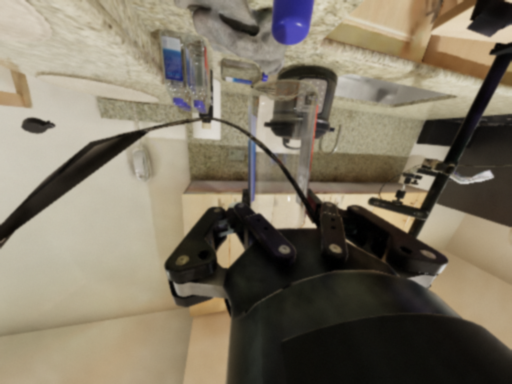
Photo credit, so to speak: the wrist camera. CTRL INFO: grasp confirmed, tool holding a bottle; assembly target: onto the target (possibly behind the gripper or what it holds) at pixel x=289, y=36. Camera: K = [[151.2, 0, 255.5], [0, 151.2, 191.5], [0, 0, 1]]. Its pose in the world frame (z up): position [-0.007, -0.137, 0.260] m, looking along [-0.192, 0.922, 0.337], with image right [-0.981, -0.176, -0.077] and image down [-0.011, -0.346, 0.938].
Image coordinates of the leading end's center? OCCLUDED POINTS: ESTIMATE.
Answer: (282, 89)
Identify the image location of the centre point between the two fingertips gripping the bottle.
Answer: (275, 194)
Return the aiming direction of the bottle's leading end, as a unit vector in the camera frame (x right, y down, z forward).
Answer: [0.01, -0.96, -0.28]
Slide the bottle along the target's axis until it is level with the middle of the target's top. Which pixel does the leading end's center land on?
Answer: (287, 39)
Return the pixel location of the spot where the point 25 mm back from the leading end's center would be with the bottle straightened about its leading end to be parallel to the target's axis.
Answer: (278, 119)
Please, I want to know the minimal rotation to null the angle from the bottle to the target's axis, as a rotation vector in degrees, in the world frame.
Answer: [-4, 3, 0]
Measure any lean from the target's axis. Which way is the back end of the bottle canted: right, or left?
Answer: It's canted right.
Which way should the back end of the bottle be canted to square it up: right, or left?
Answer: It should be canted left.
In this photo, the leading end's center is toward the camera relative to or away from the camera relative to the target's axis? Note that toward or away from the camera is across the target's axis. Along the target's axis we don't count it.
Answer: away
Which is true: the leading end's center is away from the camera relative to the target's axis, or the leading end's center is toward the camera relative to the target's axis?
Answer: away
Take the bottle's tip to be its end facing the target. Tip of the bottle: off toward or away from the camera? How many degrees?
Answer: Away, 3°
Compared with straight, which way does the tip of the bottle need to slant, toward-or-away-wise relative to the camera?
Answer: Toward the camera
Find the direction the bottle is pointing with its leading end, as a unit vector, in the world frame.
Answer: [0.05, 0.07, -1.00]
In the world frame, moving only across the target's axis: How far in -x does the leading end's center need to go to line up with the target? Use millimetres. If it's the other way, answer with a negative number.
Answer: 0
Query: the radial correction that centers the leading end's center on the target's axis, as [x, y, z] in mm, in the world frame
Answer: [0.4, -4.3, 0.0]
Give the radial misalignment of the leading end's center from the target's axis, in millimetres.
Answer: 4 mm
